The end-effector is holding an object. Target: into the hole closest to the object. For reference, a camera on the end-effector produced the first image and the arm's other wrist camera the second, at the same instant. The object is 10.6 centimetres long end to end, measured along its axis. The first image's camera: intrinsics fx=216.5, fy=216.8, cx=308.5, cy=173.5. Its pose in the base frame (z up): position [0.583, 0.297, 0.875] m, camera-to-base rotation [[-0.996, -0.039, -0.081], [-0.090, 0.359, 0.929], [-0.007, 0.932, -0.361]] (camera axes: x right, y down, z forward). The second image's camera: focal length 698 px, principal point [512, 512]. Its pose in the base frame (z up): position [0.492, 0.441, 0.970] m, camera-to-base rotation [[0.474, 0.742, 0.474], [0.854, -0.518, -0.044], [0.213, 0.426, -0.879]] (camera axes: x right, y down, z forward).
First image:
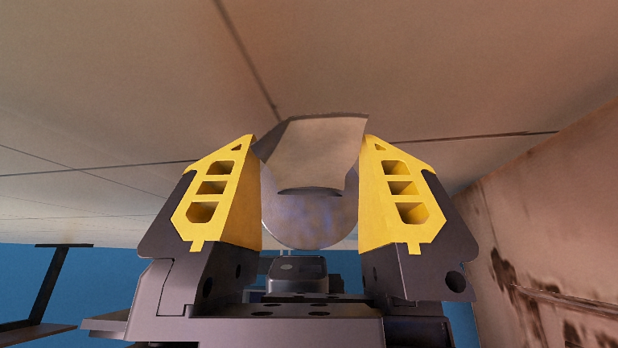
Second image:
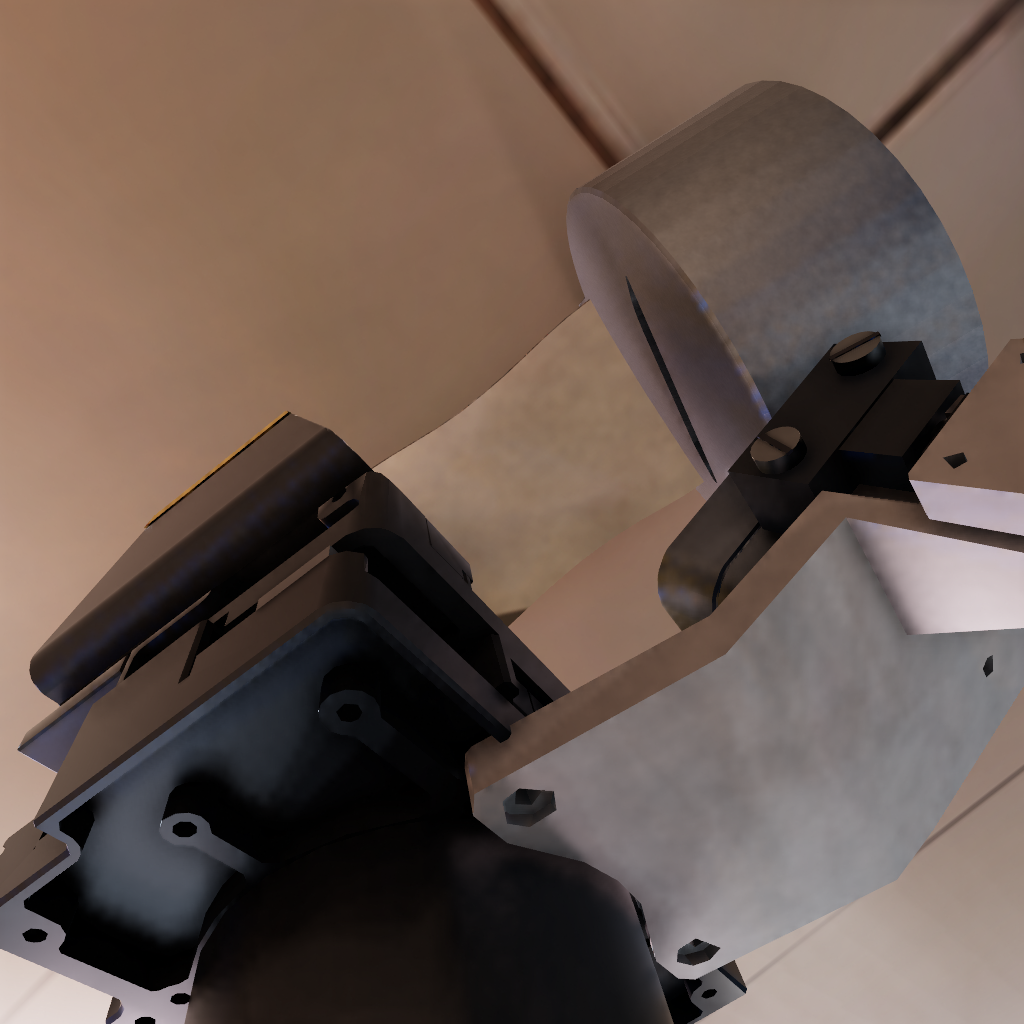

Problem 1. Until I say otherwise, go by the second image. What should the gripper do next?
Swing the object's tail end 5° toward the top of the picture, pivoting on its leading end. Move the object 1 mm toward the bottom of the picture and 2 mm toward the viewer. Then guide it straight in.
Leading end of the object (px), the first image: [310, 188]
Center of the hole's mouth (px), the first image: [310, 192]
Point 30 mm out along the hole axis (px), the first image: [313, 181]
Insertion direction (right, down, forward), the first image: [-0.09, 0.36, 0.93]
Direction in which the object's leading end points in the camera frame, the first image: [0.00, 0.35, 0.94]
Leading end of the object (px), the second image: [650, 393]
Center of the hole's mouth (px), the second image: [670, 385]
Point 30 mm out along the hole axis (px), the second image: [561, 451]
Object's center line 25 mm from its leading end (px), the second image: [565, 455]
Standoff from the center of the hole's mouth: 5 mm
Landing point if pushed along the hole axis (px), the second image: [667, 383]
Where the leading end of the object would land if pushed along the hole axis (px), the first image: [310, 189]

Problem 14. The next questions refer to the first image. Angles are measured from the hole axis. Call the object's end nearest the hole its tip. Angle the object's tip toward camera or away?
toward

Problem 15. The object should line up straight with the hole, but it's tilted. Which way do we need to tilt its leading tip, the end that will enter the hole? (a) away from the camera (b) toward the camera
b

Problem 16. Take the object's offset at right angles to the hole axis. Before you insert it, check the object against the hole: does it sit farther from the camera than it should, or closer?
Farther

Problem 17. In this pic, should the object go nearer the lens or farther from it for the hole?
Nearer
